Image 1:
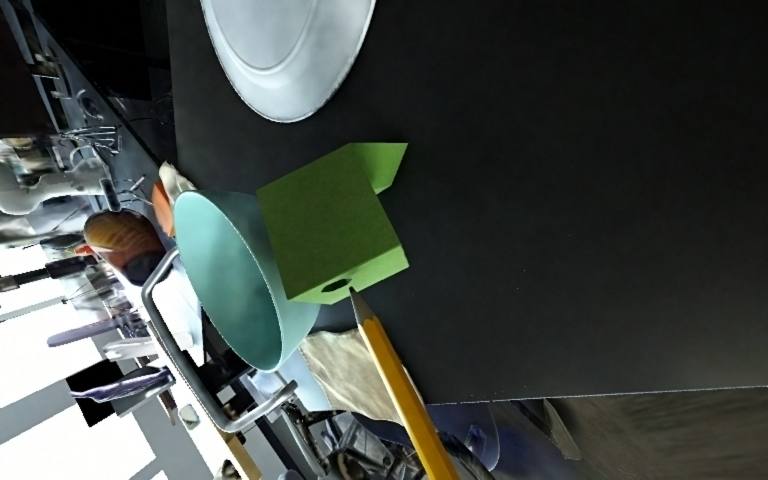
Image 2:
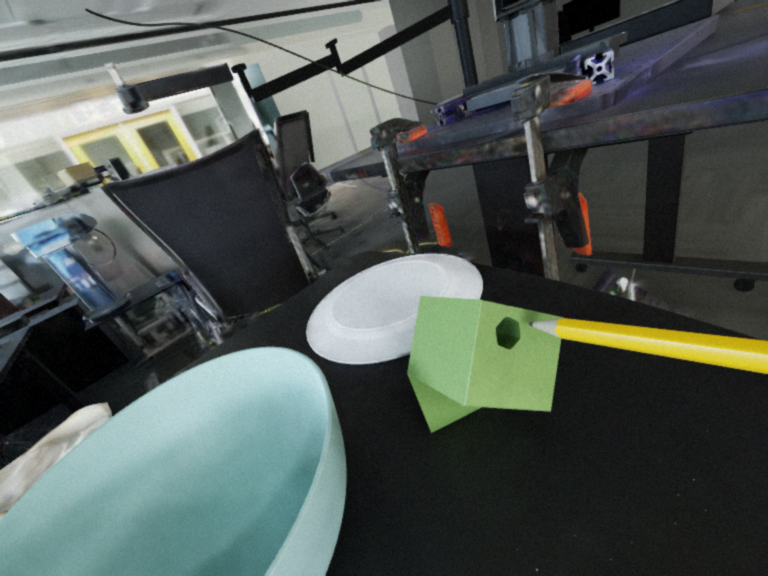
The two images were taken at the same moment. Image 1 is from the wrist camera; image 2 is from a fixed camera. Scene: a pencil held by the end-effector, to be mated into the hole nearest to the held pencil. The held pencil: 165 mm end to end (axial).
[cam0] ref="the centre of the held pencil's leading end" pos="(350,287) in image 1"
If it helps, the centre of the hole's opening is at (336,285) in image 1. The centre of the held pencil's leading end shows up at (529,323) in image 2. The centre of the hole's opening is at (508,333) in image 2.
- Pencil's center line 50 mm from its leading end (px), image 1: (418,426)
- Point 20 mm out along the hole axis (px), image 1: (354,332)
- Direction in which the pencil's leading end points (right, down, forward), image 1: [-0.48, -0.81, 0.34]
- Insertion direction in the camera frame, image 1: [-0.41, -0.85, 0.34]
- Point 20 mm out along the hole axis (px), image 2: (548,340)
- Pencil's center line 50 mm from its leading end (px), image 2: (681,345)
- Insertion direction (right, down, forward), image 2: [-0.37, -0.01, 0.93]
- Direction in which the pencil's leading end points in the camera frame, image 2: [-0.44, -0.02, 0.90]
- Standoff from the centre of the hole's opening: 0.0043 m
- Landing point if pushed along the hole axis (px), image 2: (521,322)
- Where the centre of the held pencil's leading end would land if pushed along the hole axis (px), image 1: (346,276)

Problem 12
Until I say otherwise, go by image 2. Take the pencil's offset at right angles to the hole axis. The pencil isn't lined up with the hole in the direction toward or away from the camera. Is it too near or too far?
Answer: Too far

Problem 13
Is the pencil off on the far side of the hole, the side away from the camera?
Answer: Yes

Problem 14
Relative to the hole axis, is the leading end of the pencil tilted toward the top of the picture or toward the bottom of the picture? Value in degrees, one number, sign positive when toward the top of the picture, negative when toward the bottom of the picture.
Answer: 0

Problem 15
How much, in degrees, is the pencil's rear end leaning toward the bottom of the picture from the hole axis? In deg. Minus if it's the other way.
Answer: 0

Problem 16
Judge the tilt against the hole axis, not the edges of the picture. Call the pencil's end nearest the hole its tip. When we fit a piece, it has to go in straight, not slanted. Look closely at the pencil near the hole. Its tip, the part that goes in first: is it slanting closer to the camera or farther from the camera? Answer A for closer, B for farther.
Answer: A

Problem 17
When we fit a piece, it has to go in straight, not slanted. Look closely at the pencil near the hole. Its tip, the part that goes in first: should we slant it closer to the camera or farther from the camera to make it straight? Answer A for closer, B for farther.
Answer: B

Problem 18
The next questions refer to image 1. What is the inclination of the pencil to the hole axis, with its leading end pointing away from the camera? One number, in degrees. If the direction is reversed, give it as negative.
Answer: +1

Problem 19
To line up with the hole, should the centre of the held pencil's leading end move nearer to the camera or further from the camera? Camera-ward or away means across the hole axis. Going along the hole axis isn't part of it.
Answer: Further

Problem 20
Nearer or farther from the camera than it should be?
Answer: nearer
